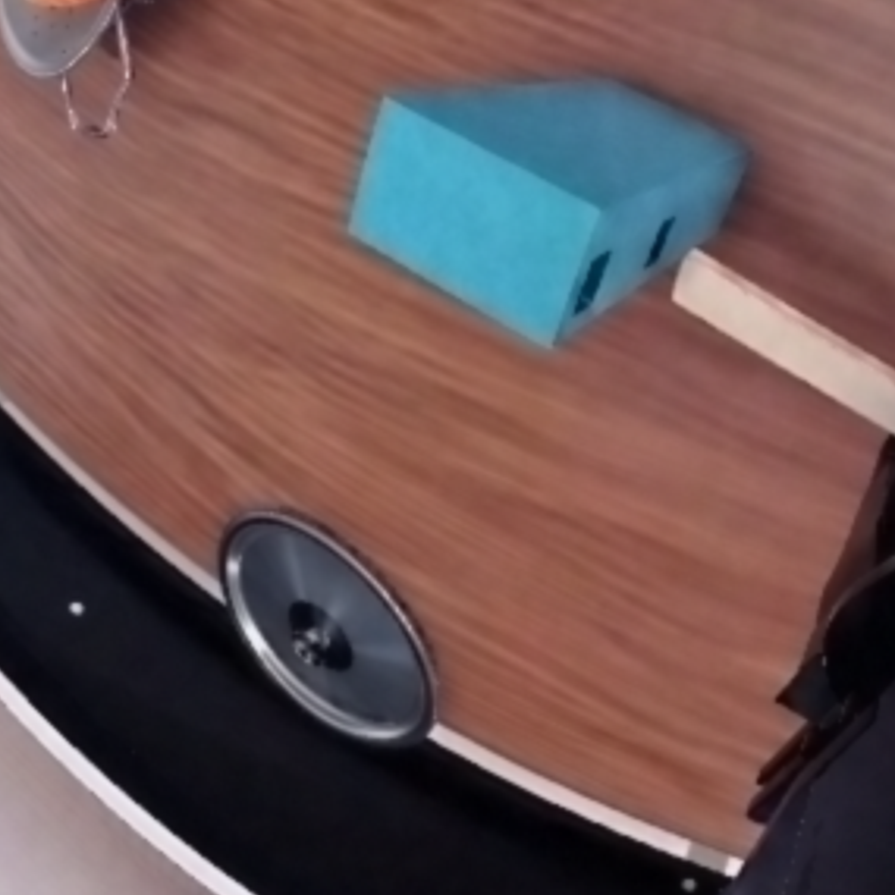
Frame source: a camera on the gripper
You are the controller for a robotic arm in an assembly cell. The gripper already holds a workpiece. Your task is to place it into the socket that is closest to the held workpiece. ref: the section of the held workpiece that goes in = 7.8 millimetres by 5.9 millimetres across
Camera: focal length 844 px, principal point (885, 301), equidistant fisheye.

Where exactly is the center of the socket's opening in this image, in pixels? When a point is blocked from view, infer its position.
(659, 242)

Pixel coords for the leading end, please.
(679, 270)

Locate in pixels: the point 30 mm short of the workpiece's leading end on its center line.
(845, 370)

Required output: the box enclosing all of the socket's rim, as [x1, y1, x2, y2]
[643, 216, 674, 269]

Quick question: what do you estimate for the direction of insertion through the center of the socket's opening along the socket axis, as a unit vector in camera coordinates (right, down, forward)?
[-0.89, -0.45, -0.04]

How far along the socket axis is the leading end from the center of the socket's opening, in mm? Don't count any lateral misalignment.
6.0 mm

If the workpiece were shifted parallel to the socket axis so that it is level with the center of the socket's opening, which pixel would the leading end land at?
(645, 253)

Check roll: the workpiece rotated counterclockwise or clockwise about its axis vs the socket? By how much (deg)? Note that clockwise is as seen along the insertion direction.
Can't tell exactly from this view: somewhere between 8 degrees clockwise and 21 degrees counterclockwise. I'd look again from closer, or from another side.

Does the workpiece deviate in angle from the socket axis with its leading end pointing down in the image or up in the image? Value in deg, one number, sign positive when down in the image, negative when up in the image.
-4

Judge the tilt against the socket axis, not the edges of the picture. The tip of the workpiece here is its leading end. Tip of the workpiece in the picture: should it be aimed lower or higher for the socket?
lower

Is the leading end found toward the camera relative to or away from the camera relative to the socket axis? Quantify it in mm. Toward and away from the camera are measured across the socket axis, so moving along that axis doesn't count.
Hard to tell from this view: somewhere between 7.0 mm toward and 3.0 mm away. A closer look or another angle would help.

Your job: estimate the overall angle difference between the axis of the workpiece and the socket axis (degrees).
4 degrees
